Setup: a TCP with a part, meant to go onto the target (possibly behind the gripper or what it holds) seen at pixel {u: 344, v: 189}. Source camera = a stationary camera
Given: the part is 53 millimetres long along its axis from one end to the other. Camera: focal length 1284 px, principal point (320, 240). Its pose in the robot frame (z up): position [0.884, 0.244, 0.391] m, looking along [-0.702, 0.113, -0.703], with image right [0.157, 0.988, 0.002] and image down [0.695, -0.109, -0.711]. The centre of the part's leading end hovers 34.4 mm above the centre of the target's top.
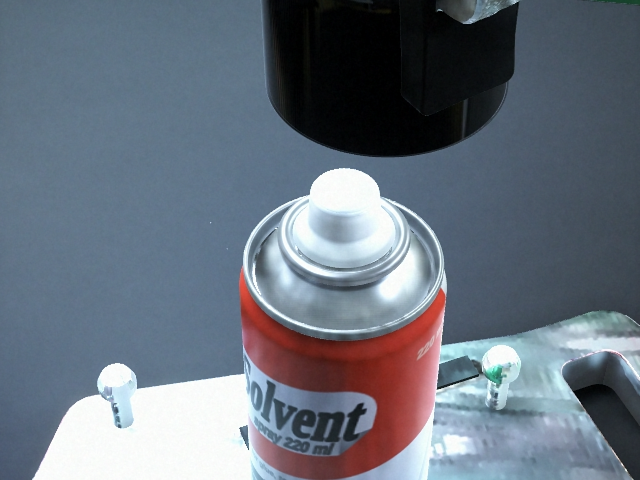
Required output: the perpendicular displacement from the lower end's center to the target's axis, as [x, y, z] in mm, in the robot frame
[-2.6, -8.2, 0.0]
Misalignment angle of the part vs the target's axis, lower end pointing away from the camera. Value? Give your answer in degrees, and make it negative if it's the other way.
1
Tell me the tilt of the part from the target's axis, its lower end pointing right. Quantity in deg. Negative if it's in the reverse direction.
1
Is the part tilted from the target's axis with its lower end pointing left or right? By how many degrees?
right, 1°
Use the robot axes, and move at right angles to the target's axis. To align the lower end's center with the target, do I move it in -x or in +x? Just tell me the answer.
-x
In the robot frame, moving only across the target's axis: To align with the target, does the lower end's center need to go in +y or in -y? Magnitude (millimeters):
-y, 8.2 mm
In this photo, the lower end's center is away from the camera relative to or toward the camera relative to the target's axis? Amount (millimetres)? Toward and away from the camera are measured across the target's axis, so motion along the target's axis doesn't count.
toward, 0.8 mm
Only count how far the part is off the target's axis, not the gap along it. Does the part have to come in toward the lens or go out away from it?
out
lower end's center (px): (386, 76)
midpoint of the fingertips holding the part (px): (379, 31)
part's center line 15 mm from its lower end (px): (387, 20)
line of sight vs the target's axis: 48°
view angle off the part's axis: 51°
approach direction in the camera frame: [0.00, 0.71, 0.70]
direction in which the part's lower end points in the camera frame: [0.02, 0.70, 0.72]
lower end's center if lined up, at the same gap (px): (347, 73)
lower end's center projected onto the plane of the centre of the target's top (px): (380, 193)
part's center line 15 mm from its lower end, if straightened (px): (389, 19)
